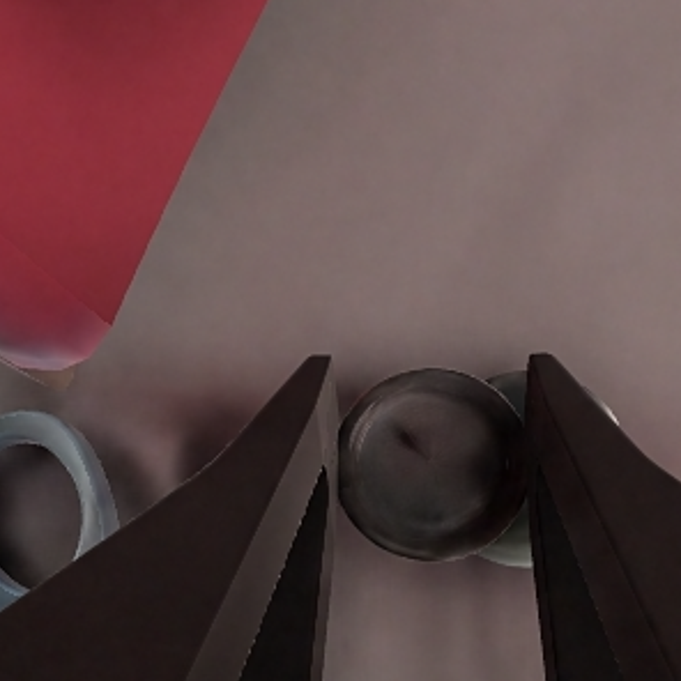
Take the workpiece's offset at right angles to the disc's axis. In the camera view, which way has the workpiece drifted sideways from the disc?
To the left

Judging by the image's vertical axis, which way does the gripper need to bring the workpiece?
Up
